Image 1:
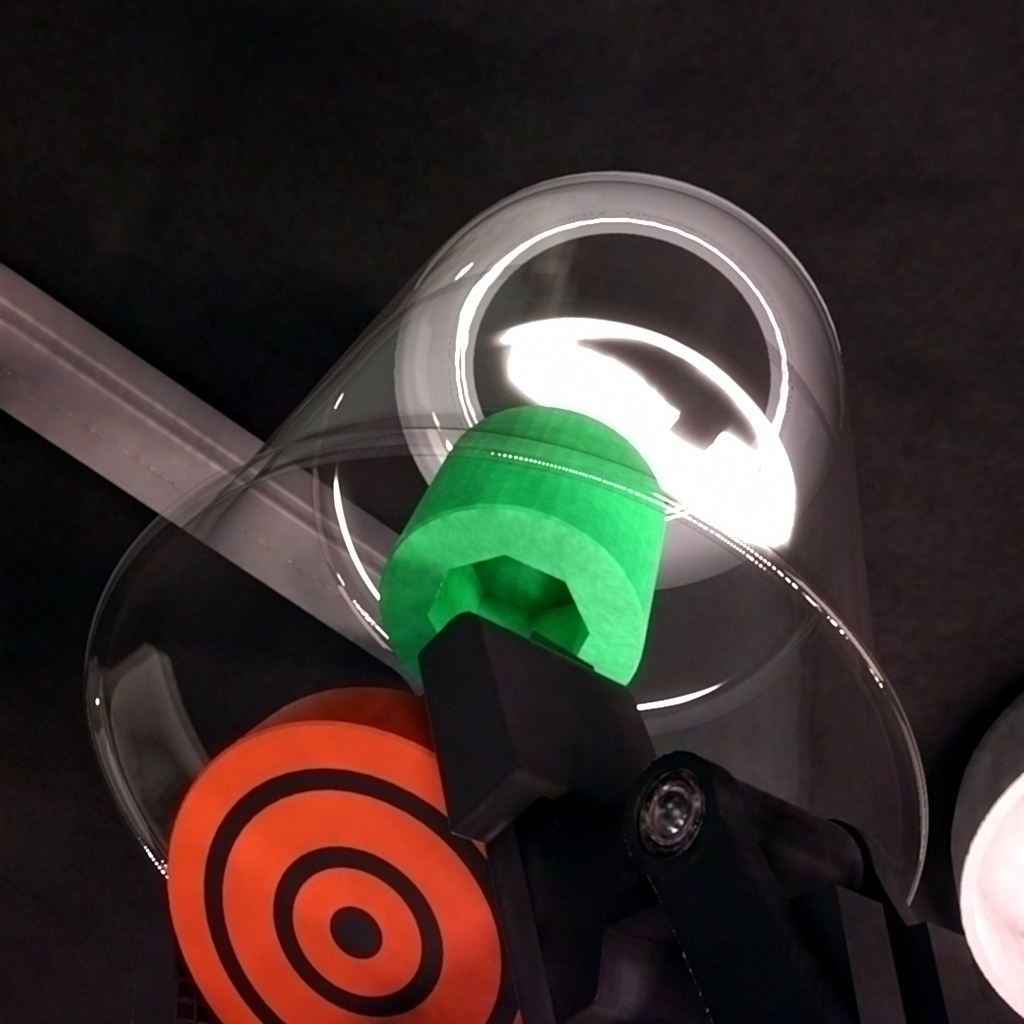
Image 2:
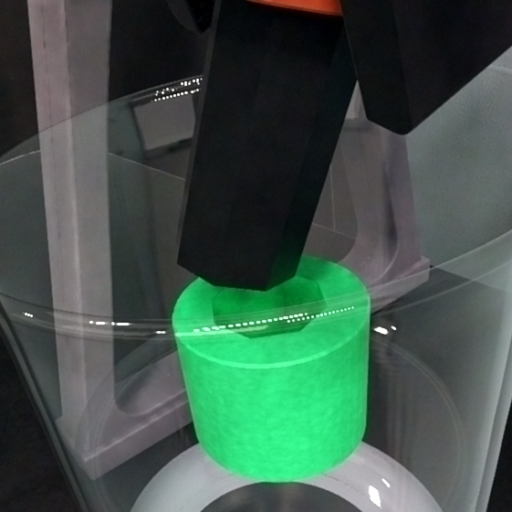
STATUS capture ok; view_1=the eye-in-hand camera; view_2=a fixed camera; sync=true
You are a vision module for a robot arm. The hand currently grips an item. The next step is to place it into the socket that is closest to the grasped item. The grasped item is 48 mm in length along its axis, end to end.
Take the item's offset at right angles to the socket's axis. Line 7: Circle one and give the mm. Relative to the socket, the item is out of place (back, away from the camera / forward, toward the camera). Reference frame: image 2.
Forward, toward the camera, 4 mm
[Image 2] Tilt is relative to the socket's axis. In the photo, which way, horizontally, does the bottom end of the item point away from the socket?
Left
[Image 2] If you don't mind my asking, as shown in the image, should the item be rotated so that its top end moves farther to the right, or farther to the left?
Its top end should move 18° farther to the left.
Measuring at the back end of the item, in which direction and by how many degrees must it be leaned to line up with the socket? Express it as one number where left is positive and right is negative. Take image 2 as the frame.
+18°
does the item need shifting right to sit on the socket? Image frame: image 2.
yes
